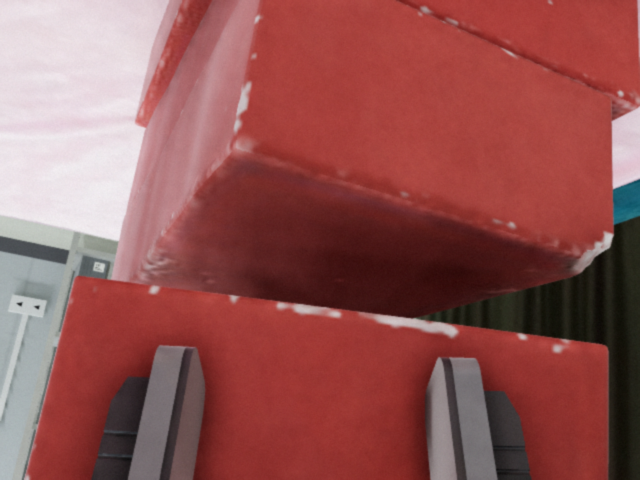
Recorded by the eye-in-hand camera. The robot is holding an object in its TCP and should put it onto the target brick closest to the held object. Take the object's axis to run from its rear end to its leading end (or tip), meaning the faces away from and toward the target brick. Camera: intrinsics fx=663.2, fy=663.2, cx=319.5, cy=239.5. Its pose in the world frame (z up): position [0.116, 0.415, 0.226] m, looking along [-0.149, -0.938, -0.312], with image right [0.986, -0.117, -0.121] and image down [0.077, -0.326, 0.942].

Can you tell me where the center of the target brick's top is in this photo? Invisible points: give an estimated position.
(279, 297)
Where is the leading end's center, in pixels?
(324, 367)
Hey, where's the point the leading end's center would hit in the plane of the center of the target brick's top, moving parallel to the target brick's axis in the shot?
(331, 303)
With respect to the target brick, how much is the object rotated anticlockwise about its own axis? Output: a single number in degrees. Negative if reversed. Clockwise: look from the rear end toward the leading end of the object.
+22
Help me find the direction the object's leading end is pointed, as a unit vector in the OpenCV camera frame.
[0.13, -0.95, 0.29]
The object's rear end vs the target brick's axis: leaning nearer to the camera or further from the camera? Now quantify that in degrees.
Further, 1°
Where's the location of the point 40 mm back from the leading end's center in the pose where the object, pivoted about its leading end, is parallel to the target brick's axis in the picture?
(311, 476)
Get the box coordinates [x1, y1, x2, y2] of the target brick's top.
[103, 148, 628, 350]
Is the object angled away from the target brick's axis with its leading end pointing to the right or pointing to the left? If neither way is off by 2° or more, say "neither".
neither
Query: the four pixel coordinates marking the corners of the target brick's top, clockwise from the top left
(228, 148), (628, 265), (298, 350), (103, 313)
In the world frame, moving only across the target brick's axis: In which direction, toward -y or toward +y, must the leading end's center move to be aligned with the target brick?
+y
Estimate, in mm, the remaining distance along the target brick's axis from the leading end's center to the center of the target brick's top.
25.3 mm
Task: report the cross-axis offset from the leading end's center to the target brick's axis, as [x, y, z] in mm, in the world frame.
[-20.7, 3.4, 0.0]
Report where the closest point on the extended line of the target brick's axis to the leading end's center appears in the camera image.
(270, 360)
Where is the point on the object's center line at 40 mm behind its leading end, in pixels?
(310, 475)
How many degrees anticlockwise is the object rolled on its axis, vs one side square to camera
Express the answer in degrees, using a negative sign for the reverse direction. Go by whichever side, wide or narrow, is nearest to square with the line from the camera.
-1
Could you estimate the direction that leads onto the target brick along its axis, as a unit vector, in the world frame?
[0.00, 0.00, -1.00]
